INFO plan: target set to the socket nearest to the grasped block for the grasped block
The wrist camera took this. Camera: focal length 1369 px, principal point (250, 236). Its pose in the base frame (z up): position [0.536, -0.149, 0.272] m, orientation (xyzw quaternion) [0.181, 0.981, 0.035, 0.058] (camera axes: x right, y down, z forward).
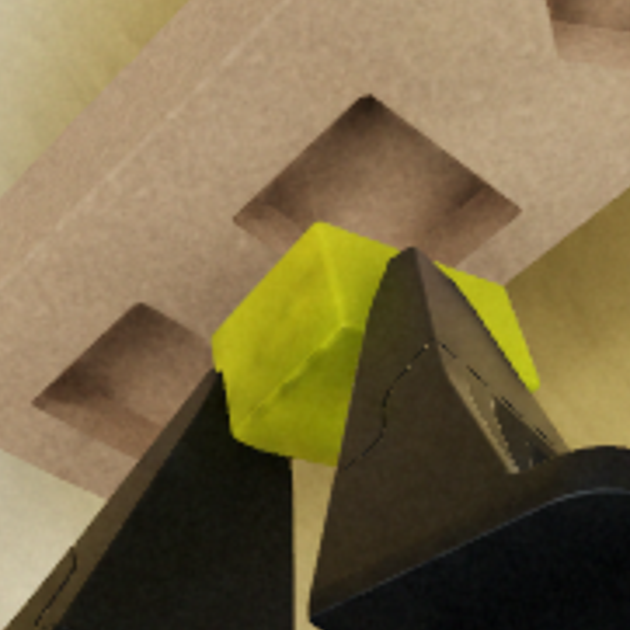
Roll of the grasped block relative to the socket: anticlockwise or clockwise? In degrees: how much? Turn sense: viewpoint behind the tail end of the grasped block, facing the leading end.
anticlockwise, 10°
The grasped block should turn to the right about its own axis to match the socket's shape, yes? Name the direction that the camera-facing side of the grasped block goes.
yes
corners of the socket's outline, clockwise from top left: (226, 219), (366, 91), (526, 210), (386, 322)
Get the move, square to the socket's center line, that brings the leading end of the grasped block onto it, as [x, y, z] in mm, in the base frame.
[-5.6, 1.1, -0.4]
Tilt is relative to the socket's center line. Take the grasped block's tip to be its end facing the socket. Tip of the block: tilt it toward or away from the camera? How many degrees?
Away, 9°
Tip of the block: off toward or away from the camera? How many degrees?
Toward, 9°
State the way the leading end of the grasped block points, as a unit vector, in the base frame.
[-0.08, -0.71, -0.70]
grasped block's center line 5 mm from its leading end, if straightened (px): (360, 334)
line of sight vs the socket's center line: 41°
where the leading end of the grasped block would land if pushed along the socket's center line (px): (338, 221)
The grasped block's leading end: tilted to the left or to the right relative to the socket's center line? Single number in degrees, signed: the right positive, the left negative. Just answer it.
0
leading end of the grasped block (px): (355, 309)
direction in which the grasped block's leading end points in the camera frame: [-0.11, -0.75, 0.65]
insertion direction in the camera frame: [-0.07, -0.65, 0.76]
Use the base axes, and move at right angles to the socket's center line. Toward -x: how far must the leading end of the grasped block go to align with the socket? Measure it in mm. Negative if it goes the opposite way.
6
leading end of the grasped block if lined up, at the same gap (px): (397, 302)
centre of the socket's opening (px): (377, 214)
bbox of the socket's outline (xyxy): [226, 91, 526, 322]
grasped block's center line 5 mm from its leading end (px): (361, 338)
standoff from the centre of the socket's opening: 19 mm
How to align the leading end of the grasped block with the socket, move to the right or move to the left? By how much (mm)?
right, 6 mm
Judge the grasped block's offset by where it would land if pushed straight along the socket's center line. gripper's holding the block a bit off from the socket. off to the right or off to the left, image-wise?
to the left
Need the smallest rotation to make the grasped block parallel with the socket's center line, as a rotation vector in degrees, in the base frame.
[9, -1, 0]
